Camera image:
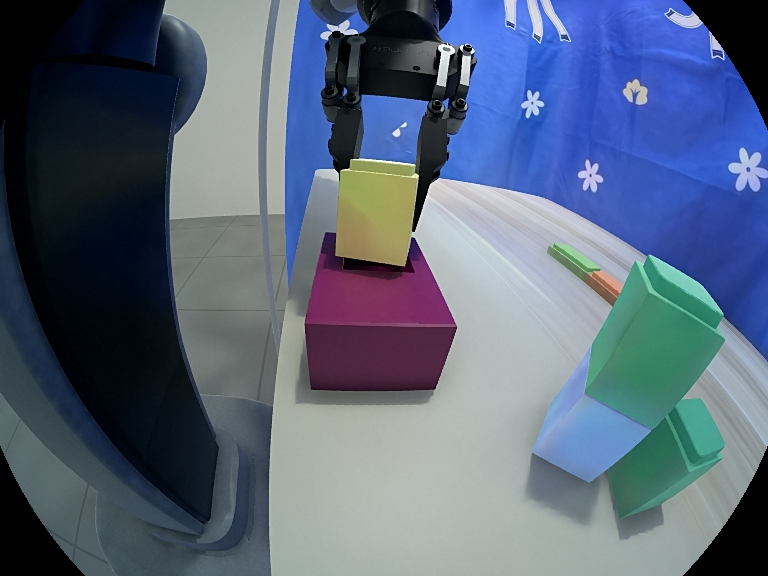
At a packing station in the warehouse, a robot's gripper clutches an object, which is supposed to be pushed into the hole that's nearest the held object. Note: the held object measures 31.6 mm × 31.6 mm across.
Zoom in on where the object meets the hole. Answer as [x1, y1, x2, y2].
[320, 150, 480, 310]
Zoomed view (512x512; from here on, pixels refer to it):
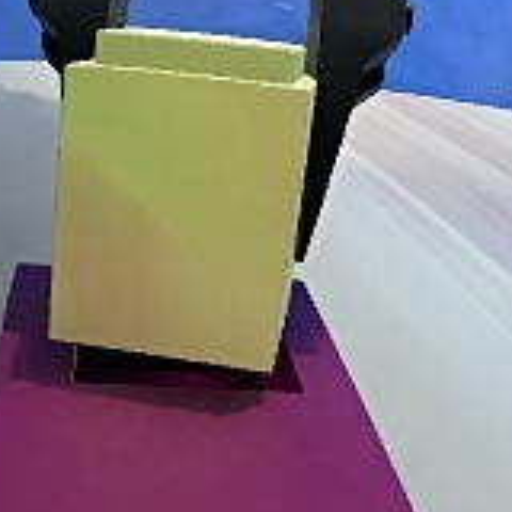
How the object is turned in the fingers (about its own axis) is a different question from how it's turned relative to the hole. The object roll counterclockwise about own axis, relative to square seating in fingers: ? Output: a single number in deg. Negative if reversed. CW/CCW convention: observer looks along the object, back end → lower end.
-7
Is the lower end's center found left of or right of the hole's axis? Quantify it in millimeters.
left, 0.7 mm
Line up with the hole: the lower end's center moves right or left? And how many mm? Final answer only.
right, 0.7 mm
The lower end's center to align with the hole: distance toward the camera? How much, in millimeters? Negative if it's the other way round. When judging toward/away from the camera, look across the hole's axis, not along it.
-0.1
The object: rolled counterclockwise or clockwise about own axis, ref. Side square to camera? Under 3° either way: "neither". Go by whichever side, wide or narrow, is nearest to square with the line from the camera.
clockwise
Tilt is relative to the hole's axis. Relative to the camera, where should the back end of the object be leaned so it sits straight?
Toward the camera
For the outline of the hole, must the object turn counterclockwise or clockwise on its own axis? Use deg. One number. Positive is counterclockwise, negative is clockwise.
15
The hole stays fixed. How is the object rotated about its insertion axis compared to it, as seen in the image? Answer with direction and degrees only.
clockwise 15 degrees
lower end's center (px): [178, 320]
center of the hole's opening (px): [181, 336]
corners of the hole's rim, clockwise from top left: [78, 289], [268, 300], [304, 393], [72, 382]
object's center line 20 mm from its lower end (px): [191, 192]
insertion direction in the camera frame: [-0.11, 0.84, 0.52]
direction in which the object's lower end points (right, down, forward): [-0.10, 0.89, 0.45]
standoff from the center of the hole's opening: 2.8 mm
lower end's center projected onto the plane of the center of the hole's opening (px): [177, 336]
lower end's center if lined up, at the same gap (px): [183, 320]
